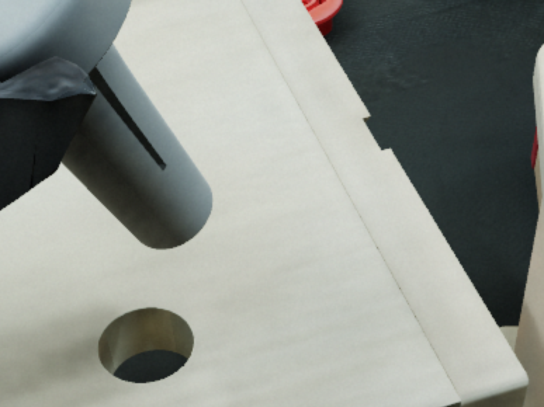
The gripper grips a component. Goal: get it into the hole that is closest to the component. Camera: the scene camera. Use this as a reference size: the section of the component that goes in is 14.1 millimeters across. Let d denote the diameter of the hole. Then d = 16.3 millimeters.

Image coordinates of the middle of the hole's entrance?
(145, 344)

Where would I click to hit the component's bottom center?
(172, 211)

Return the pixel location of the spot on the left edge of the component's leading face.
(132, 227)

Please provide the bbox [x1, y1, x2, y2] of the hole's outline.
[97, 307, 193, 382]

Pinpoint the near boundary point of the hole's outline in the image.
(152, 381)

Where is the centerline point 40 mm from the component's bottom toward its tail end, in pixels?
(36, 47)

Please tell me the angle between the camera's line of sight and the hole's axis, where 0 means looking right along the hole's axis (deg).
40 deg

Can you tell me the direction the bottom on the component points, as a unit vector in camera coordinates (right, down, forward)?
[0.40, 0.37, 0.84]

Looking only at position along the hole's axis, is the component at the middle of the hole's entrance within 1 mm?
no

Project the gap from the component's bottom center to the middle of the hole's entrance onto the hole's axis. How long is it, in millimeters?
26.9 mm

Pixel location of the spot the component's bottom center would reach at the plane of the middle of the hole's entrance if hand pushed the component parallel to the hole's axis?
(191, 324)

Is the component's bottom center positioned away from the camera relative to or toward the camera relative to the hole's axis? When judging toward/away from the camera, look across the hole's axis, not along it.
away

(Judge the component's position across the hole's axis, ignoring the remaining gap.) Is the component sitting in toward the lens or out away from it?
out

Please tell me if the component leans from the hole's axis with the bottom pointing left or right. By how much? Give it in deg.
right, 20 deg

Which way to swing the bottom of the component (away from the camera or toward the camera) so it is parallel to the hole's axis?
toward

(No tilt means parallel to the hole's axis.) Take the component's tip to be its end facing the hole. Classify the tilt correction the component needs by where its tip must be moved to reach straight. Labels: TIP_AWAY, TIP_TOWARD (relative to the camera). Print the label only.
TIP_TOWARD
